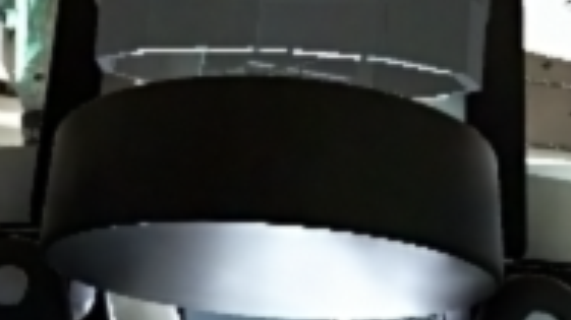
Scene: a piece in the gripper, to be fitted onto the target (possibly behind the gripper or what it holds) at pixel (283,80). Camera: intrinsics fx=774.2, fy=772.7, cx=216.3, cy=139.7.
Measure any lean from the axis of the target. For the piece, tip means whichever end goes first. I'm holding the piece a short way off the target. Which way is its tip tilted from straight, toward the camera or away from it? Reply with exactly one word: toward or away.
away
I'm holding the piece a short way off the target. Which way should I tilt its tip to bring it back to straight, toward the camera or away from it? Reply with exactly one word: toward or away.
toward
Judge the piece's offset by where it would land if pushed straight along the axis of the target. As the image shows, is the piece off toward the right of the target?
No
